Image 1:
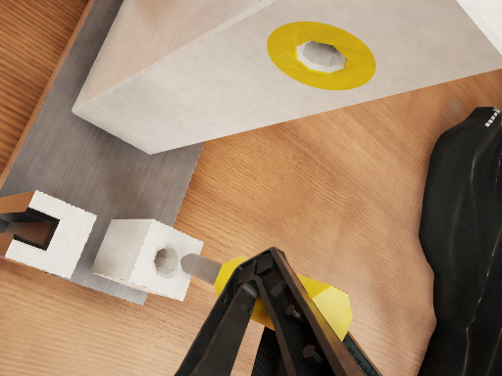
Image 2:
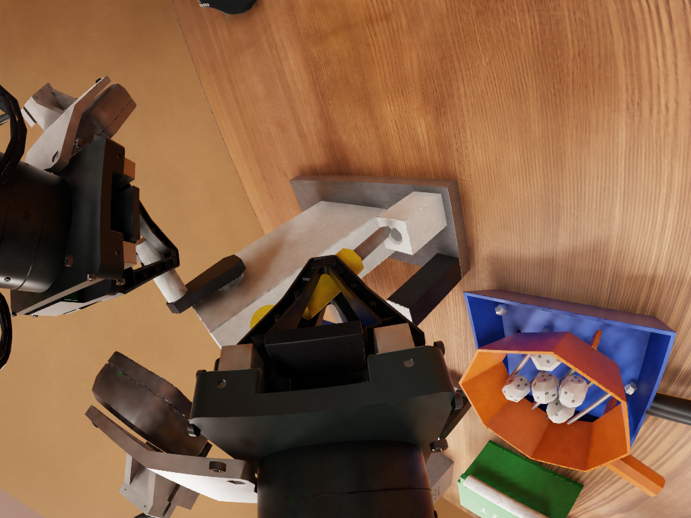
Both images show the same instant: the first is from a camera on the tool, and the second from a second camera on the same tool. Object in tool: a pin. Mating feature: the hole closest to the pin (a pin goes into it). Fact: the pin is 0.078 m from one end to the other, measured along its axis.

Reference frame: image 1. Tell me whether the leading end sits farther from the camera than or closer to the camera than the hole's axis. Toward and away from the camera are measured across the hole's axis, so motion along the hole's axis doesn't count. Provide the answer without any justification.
Farther

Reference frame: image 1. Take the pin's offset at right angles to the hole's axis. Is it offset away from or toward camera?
Away

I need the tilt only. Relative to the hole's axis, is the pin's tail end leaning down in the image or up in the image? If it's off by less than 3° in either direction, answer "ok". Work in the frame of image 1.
Down

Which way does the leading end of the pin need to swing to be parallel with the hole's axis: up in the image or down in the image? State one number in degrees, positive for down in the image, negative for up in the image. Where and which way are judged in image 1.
7

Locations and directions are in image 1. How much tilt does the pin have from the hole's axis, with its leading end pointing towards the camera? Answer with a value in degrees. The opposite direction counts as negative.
-1
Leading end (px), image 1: [185, 261]
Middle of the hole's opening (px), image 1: [168, 260]
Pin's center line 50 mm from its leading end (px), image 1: [262, 292]
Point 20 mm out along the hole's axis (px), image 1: [196, 264]
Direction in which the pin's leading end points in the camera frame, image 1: [-0.57, -0.06, 0.82]
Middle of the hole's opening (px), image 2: [394, 235]
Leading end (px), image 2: [388, 228]
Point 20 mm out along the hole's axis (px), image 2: [372, 252]
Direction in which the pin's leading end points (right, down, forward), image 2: [0.63, -0.55, 0.55]
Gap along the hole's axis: 1.7 mm
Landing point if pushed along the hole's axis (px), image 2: [390, 227]
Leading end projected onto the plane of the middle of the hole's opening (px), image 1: [182, 261]
